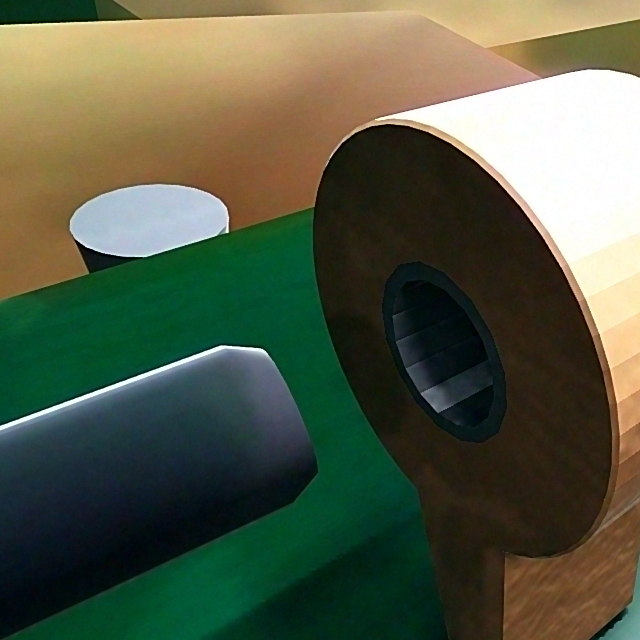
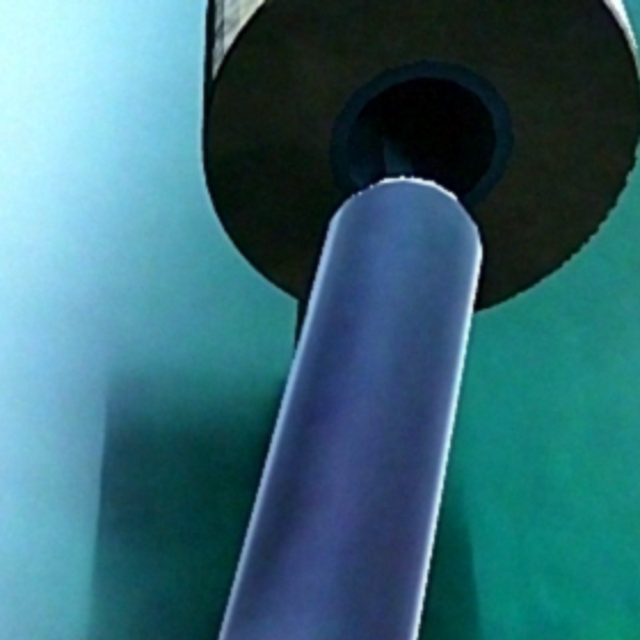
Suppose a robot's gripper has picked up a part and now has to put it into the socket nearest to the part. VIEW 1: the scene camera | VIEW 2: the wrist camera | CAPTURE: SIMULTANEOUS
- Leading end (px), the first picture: (288, 413)
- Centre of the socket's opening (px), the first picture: (440, 354)
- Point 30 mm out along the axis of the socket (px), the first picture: (237, 452)
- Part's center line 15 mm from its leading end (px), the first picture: (164, 464)
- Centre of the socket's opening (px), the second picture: (420, 147)
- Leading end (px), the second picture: (406, 231)
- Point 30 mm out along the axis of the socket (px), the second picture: (437, 266)
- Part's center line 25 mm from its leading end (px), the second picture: (381, 348)
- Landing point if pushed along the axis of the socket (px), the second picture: (396, 147)
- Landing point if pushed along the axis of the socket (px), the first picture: (425, 349)
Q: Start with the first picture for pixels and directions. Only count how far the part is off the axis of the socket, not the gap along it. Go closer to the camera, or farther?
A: Closer.
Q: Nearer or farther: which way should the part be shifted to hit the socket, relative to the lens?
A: Nearer
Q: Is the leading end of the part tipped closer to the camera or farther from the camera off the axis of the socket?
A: Closer
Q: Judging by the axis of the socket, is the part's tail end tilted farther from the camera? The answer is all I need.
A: Yes
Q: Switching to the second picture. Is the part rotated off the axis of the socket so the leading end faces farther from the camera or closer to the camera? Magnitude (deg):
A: 1° closer
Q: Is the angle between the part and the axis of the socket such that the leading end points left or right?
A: Right
